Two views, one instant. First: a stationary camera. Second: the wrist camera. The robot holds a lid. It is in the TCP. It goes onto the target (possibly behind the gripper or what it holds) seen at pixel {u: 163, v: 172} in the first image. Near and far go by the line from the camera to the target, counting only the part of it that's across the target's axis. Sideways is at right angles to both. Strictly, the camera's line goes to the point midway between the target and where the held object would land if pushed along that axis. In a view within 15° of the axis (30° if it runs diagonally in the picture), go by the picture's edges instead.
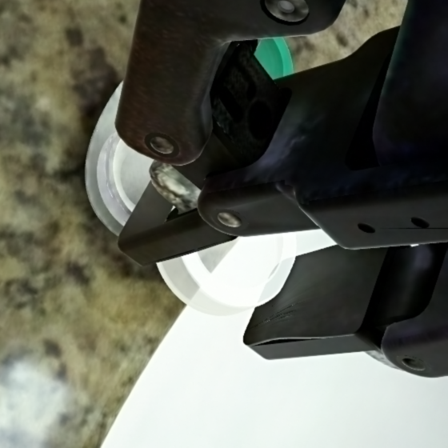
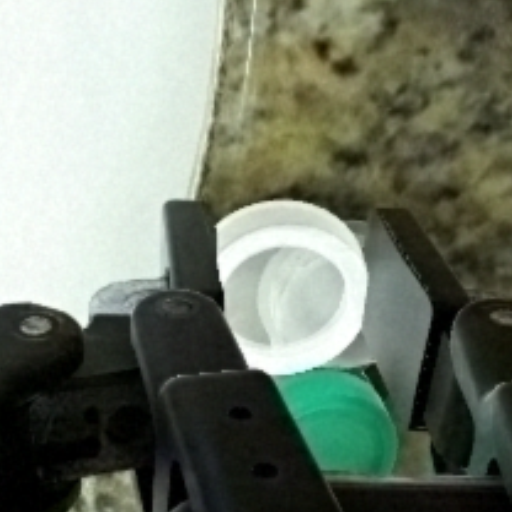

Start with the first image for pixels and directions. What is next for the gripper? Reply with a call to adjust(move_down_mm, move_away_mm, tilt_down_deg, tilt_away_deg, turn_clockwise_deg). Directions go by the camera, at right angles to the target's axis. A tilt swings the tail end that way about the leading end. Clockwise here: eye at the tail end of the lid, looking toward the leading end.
adjust(-18.0, -1.8, 0, -1, 0)
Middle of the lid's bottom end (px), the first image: (215,242)
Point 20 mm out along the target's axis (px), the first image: (211,152)
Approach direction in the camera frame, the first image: [-0.39, 0.19, 0.90]
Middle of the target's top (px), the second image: (344,309)
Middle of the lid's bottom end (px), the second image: (275,280)
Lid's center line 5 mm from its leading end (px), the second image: (279,293)
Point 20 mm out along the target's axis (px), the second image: (369,364)
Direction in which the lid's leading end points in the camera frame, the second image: [0.02, -0.43, 0.90]
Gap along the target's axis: 7 mm
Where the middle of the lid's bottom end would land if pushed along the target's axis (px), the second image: (269,262)
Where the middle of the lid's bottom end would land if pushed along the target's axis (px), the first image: (197,247)
